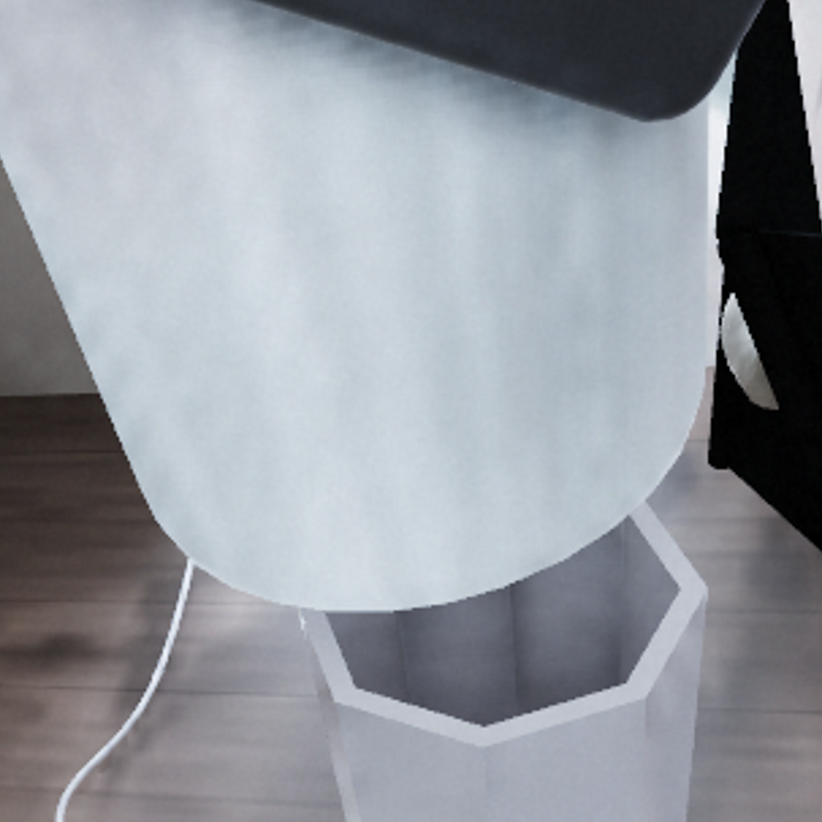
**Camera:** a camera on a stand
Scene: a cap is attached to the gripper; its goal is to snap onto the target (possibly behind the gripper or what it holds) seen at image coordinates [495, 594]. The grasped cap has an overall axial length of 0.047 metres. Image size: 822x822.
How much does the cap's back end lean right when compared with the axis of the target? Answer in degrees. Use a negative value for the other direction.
-4
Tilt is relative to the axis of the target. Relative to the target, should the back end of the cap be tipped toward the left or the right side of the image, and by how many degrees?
Toward the right side, 4 degrees
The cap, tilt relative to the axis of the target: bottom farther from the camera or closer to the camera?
Farther
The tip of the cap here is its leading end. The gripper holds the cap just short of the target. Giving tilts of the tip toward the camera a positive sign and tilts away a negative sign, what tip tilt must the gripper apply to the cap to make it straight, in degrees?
+2°
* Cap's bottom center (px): (417, 432)
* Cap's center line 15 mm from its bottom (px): (362, 162)
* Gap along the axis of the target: 0.0122 m
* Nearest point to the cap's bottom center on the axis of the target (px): (482, 423)
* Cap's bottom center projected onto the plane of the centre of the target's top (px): (436, 601)
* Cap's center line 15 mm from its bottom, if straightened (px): (384, 151)
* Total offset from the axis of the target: 0.0036 m
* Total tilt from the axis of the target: 5 deg
